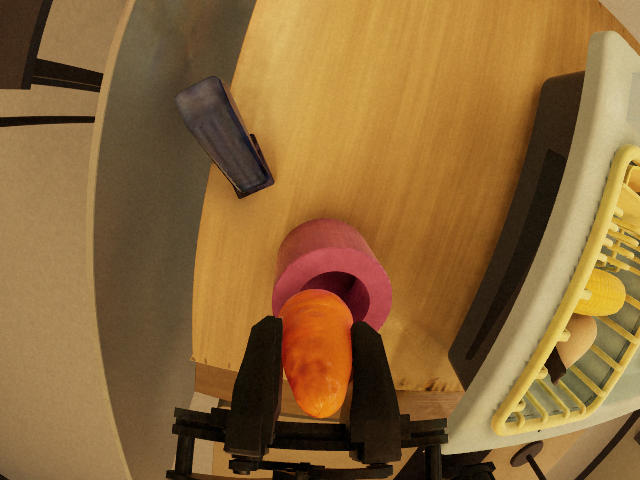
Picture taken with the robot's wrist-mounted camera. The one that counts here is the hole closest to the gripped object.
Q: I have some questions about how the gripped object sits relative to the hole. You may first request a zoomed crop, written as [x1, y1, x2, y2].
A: [200, 220, 440, 460]
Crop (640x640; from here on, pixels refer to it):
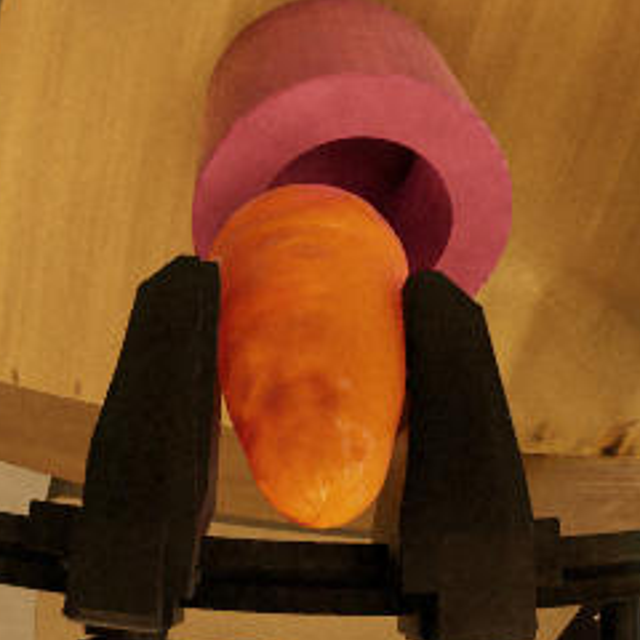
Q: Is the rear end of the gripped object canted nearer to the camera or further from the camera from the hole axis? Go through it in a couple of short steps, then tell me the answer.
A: If it were straight, the gripped object would be seen about 33° from end-on
It's seen about 29° from end-on
Its rear end leans 33 - 29 = 4° nearer to the camera, so its leading end points further from the camera
So: Nearer
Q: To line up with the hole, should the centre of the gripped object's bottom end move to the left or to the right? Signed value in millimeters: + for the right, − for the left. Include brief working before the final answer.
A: Leading end at (305, 265), hole at (355, 227)
Gap along the axis ≈ 11.1 mm
Pushed straight in, it lands at (301, 232)
Its miss has a component of 54.4 px to the left
Scale that way ≈ 5.55 px/mm
Offset = 54.4 / 5.55 = 9.8 mm
So: 9.8
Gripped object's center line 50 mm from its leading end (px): (320, 461)
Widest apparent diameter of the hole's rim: 198 px
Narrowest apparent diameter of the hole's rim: 168 px
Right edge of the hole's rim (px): (452, 208)
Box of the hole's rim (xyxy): [256, 136, 452, 307]
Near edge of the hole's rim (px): (341, 138)
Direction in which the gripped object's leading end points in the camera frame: [-0.05, -0.25, 0.97]
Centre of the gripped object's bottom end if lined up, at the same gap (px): (363, 259)
